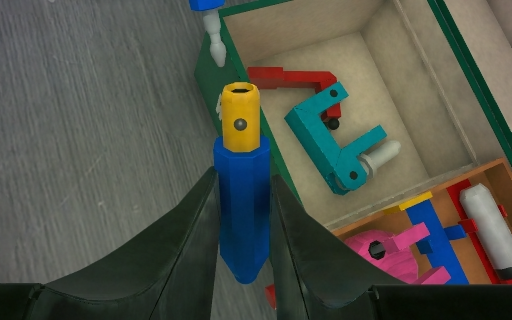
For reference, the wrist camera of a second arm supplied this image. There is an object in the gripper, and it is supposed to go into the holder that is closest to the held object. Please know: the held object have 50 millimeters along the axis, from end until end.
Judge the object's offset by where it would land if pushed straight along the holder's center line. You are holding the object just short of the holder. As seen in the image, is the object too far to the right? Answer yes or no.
No
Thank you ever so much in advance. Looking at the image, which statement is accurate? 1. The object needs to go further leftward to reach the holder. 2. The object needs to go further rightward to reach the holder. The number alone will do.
2
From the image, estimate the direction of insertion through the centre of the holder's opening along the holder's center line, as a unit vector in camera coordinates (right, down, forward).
[0.03, 0.87, 0.49]
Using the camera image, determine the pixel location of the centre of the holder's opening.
(240, 88)
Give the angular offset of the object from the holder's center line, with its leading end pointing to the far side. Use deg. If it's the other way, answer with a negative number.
1
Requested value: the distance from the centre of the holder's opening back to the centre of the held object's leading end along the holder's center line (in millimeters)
5.4 mm
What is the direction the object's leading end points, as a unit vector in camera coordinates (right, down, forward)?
[0.17, 0.85, 0.50]
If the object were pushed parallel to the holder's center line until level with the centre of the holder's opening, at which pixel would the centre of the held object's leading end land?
(222, 84)
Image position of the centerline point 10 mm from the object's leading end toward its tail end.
(214, 32)
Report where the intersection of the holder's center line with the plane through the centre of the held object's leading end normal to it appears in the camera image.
(239, 69)
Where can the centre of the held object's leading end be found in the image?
(221, 66)
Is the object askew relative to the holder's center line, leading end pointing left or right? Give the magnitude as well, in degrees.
Right, 8°
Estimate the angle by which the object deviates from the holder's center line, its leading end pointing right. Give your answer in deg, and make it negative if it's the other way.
8
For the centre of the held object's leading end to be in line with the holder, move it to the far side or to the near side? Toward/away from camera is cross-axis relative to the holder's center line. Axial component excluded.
Near side
